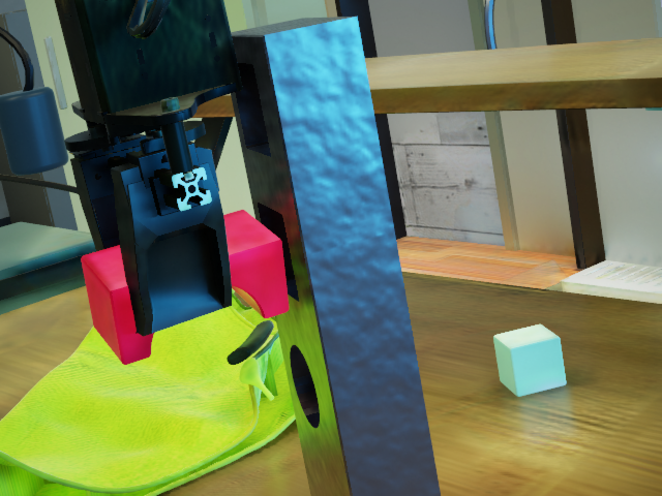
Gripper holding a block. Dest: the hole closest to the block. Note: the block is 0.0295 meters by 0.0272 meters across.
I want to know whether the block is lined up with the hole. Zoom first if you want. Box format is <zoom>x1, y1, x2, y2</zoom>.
<zoom>40, 80, 390, 430</zoom>
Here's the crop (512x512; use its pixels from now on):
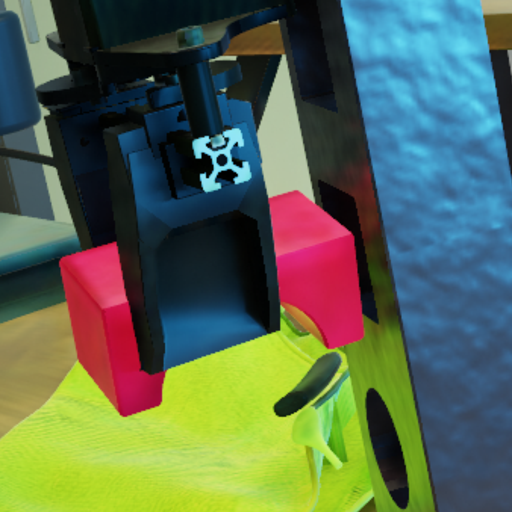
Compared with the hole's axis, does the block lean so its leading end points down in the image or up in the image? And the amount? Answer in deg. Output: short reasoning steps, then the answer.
Leading end at (332, 262)
50 mm back along its center line: (126, 325)
If it were straight, that would be at (118, 316)
The difference has a component of 11.1 px down in the image
At about 4.52 px/mm, that's 11.1 / 4.52 = 2.5 mm
Its rear end leans asin(2.5 / 50) = 3° that way, so its leading end points up in the image
Answer: Up, 3°
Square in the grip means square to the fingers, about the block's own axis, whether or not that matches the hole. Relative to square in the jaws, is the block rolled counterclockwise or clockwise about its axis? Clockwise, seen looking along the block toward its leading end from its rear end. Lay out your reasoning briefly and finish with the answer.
Across its leading end, its midline runs from (325, 209) to (338, 314)
Square in the fingers, that would run from (319, 205) to (344, 318)
So it's rolled about 14° clockwise
Answer: Clockwise
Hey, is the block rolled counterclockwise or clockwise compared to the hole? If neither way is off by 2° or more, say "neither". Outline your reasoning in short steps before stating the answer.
Across its leading end, its midline runs from (325, 209) to (338, 314)
Matched to the hole, that would run from (319, 205) to (344, 318)
So it's rolled about 14° clockwise
Answer: Clockwise
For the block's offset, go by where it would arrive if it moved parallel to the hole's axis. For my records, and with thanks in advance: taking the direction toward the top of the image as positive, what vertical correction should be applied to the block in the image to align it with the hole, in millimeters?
+1.8 mm
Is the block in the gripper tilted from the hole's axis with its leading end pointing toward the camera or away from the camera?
Away
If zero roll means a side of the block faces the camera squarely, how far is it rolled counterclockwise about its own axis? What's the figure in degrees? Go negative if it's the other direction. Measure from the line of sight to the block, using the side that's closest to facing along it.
-29
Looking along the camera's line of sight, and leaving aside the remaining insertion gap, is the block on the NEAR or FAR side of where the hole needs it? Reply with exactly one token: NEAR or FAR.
FAR
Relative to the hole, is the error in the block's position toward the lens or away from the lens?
Away from the lens
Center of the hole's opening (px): (347, 250)
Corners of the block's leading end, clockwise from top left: (298, 187), (354, 232), (366, 339), (311, 290)
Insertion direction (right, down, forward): [0.93, -0.24, 0.27]
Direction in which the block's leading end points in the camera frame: [0.88, -0.27, 0.39]
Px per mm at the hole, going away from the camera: 1.0
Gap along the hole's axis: 3.4 mm
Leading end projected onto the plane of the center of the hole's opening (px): (346, 259)
